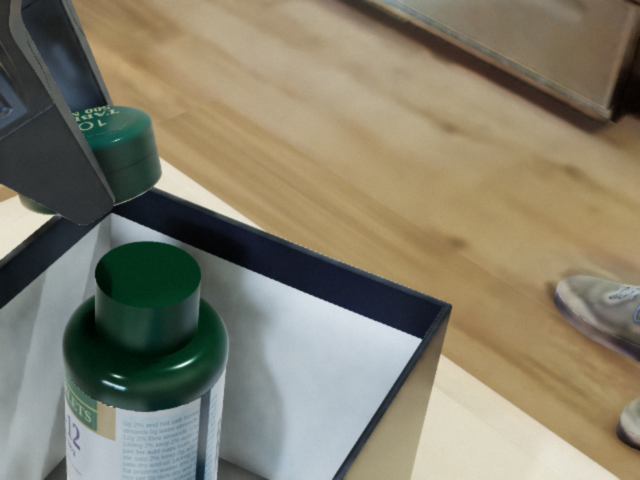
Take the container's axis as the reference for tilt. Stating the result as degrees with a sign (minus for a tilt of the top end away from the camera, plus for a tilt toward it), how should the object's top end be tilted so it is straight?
+17°

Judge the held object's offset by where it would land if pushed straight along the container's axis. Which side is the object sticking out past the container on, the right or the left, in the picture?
left

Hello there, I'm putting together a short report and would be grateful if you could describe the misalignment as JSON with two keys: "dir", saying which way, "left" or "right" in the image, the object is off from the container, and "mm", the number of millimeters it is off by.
{"dir": "left", "mm": 16.1}

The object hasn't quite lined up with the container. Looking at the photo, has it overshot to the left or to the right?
It has overshot to the left.

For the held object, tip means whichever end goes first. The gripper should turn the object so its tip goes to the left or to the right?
So the tip goes to the left.

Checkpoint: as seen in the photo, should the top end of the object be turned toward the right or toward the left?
right
